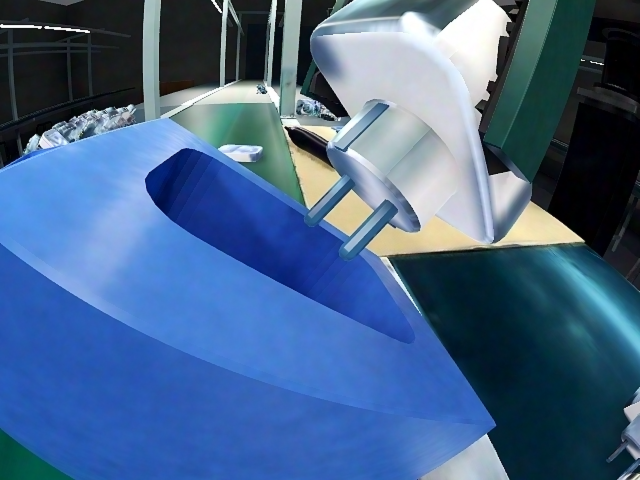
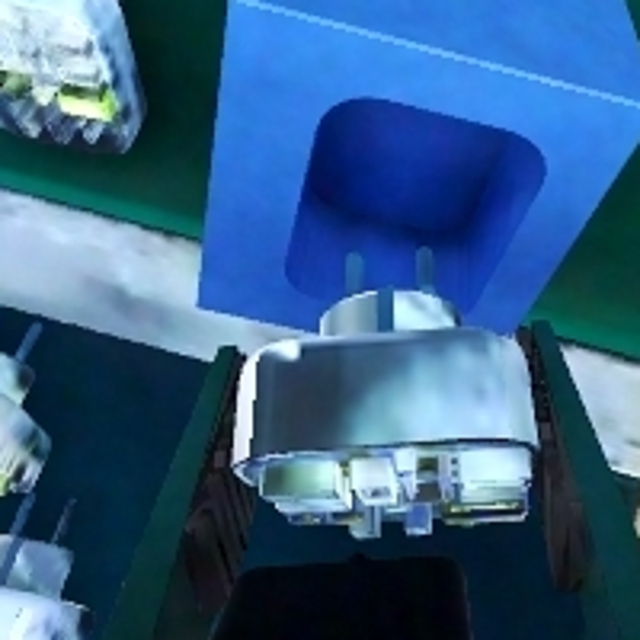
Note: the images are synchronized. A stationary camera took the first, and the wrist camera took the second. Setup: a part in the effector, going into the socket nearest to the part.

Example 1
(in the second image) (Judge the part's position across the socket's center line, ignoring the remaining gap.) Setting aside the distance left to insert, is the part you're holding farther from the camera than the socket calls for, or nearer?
Farther
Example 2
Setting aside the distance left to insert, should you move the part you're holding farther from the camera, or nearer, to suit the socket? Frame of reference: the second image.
Nearer
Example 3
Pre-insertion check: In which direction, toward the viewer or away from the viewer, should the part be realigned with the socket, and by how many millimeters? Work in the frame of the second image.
Toward the viewer, 5.4 mm
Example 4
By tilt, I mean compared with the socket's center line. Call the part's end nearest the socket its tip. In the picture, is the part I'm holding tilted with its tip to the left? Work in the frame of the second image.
Yes
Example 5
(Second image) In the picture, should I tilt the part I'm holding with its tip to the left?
No
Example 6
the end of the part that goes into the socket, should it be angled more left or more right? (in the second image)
right
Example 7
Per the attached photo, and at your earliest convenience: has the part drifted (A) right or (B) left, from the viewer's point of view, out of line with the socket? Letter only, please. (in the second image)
B
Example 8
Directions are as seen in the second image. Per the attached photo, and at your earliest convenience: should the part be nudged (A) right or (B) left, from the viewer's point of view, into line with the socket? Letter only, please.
A
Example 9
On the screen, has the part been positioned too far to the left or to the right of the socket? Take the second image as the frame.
It has been positioned too far to the left.
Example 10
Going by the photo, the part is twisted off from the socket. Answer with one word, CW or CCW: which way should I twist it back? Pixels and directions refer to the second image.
CW
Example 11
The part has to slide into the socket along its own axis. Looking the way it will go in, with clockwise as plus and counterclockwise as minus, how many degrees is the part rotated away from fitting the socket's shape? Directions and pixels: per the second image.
-19°
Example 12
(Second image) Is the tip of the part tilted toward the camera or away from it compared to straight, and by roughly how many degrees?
Toward the camera, 12°
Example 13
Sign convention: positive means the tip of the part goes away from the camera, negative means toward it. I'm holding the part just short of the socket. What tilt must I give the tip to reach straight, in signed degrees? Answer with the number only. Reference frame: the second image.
12
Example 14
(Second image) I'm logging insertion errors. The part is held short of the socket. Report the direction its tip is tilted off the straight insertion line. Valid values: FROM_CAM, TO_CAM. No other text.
TO_CAM
